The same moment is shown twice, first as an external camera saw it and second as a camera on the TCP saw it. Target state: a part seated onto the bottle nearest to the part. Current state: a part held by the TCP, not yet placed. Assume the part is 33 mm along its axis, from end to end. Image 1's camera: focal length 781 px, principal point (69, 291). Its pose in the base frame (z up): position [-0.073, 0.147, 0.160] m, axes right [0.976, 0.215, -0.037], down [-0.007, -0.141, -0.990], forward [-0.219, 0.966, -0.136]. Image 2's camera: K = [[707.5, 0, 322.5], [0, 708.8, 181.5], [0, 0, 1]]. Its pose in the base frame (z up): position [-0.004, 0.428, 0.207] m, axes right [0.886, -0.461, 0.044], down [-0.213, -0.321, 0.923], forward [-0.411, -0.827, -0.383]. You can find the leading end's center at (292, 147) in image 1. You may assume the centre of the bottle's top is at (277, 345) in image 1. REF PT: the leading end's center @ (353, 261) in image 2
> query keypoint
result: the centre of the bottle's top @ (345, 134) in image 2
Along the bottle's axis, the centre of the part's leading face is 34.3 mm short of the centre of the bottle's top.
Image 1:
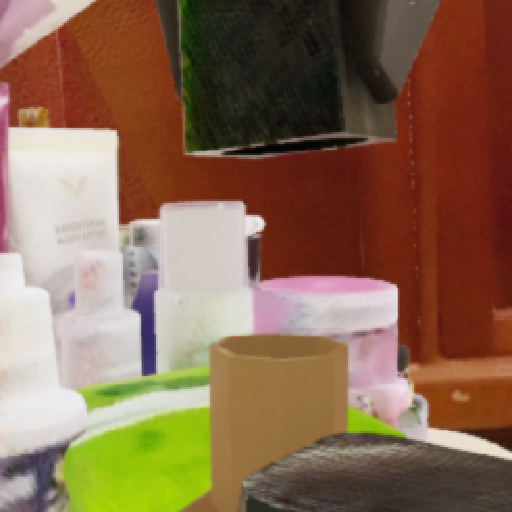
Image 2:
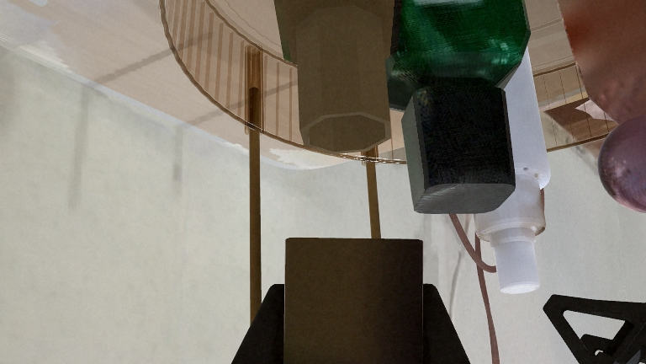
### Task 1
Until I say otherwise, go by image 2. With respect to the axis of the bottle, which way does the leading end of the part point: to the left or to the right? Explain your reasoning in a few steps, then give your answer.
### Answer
Leading end at (353, 261)
20 mm back along its center line: (352, 355)
If it were straight, that would be at (359, 355)
The difference has a component of 6.6 px to the left
At about 4.86 px/mm, that's 6.6 / 4.86 = 1.4 mm
Its rear end leans asin(1.4 / 20) = 4° that way, so its leading end points to the right
Answer: Right

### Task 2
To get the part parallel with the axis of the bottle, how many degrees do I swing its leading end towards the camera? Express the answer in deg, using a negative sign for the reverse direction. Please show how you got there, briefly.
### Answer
If it were straight, the part would be seen about 74° from end-on
It's seen about 73° from end-on
Its rear end leans 74 - 73 = 1° nearer to the camera, so its leading end points further from the camera
Answer: 1

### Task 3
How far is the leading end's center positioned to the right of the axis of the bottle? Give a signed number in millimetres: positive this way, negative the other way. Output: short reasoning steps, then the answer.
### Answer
Leading end at (353, 261), bottle at (345, 134)
Gap along the axis ≈ 34.3 mm
Pushed straight on, it lands at (344, 120)
Its miss has a component of 0.5 px to the left
Scale that way ≈ 4.16 px/mm
Offset = 0.5 / 4.16 = 0.1 mm
Answer: -0.1

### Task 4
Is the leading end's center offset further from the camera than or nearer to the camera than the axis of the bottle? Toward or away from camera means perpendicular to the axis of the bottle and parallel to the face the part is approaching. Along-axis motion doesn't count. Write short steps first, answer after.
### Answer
Image 2: leading end at (353, 261), bottle at (345, 134)
Image 1: leading end at (292, 147), bottle at (277, 345)
Let g be the gap along the axis, d the offset away from image 2's camera, and s the offset to the right in image 2
s ≈ -0.1 mm
In image 2 it looks 27.5 mm out along the axis: 0.9 g + 0.44 d = 27.5
In image 1 it looks 35.0 mm out along the axis: 0.98 g - 0.19 d - 0.08 s = 35.0
Solving: g = 34.2 mm, d = -7.5 mm
Answer: Nearer

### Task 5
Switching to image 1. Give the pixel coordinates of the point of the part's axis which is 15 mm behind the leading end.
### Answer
(287, 61)

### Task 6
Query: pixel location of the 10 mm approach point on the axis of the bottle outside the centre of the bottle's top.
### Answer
(277, 288)

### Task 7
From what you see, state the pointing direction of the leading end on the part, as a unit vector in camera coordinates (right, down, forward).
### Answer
[0.08, 0.99, 0.08]

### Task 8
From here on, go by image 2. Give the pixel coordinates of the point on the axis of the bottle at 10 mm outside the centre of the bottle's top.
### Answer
(348, 171)

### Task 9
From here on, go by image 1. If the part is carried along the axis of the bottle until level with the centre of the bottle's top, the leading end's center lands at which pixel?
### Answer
(292, 337)
